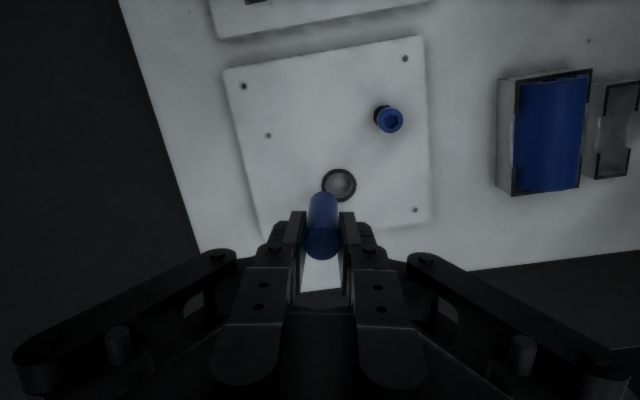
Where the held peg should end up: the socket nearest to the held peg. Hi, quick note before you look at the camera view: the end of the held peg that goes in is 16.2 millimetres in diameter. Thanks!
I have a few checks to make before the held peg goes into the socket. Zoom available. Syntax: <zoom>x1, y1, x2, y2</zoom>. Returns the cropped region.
<zoom>280, 160, 410, 290</zoom>
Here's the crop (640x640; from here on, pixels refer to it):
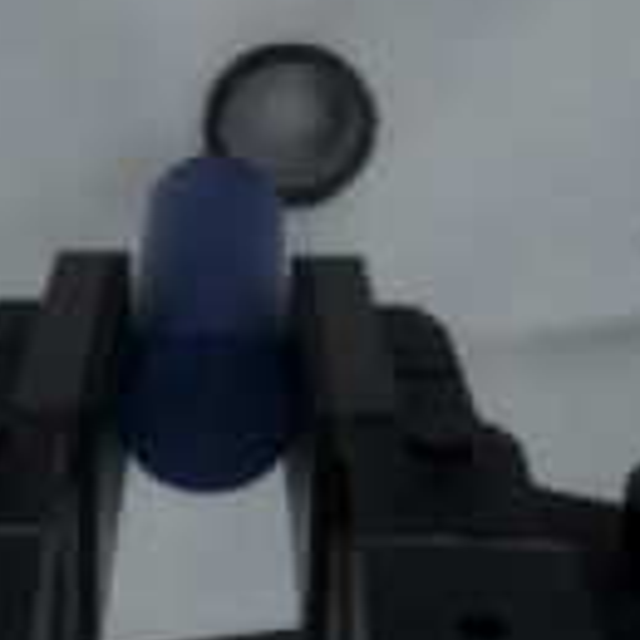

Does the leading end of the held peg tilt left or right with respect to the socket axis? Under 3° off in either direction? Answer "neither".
neither

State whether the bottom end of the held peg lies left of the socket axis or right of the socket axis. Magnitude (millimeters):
Left, 9.8 mm

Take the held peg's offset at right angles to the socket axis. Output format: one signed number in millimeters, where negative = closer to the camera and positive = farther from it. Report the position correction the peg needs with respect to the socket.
-4.0

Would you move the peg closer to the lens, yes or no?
Yes

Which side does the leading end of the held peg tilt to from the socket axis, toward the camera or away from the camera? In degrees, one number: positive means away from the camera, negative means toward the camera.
1

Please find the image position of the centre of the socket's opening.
(290, 127)

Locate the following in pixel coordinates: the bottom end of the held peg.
(214, 217)

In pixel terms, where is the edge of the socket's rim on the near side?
(287, 62)

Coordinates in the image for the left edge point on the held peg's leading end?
(145, 221)

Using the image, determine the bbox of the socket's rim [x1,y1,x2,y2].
[222, 63, 357, 191]

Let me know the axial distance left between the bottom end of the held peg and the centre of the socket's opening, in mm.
19.1 mm

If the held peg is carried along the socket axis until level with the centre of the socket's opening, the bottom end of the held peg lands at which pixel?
(214, 162)
